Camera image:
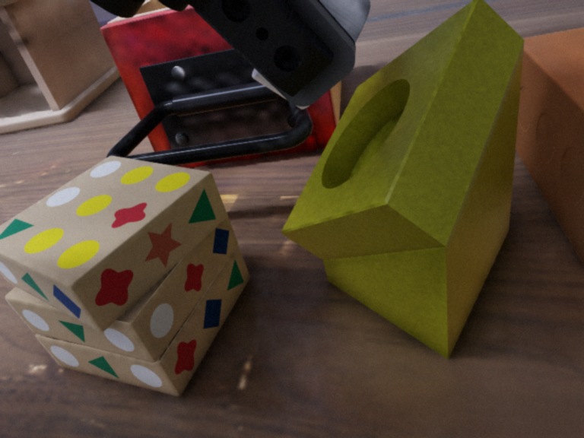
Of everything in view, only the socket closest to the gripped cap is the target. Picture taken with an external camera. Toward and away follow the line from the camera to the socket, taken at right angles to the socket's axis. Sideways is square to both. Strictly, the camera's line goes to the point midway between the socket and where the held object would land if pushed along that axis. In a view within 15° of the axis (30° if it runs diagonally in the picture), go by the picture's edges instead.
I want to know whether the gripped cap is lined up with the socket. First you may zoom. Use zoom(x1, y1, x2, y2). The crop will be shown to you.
zoom(210, 0, 520, 310)
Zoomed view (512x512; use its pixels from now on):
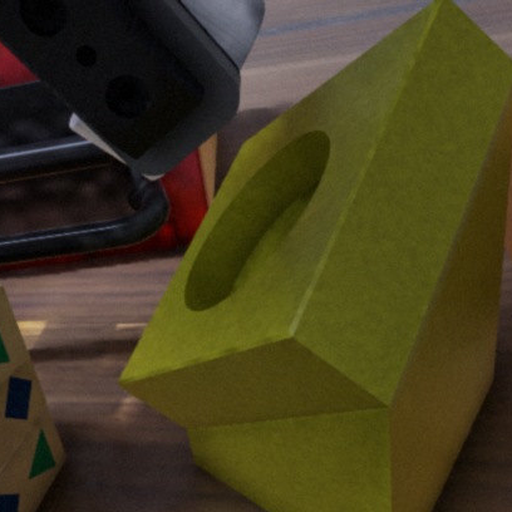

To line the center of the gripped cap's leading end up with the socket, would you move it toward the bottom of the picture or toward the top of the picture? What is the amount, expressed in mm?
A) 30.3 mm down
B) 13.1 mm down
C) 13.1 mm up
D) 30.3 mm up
B

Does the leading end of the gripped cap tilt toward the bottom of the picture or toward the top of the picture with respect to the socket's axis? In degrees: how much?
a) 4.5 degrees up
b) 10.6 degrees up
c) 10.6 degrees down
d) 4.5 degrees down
a

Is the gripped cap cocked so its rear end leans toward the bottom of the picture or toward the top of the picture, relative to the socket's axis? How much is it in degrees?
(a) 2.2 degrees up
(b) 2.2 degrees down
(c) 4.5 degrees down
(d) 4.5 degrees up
c

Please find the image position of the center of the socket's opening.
(251, 221)

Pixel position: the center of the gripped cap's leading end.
(203, 93)

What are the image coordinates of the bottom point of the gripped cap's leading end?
(150, 179)

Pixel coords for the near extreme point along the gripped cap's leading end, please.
(222, 101)

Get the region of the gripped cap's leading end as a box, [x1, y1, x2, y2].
[150, 0, 265, 181]

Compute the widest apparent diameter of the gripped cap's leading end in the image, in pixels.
211 px

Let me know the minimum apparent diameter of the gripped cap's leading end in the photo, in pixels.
36 px

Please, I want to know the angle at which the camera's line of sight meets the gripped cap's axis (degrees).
79.9 degrees

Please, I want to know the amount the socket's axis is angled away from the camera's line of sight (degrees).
72.7 degrees

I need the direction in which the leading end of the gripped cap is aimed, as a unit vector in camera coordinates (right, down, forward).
[0.84, 0.46, 0.28]

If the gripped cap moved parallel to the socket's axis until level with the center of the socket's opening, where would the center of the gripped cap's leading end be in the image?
(294, 167)
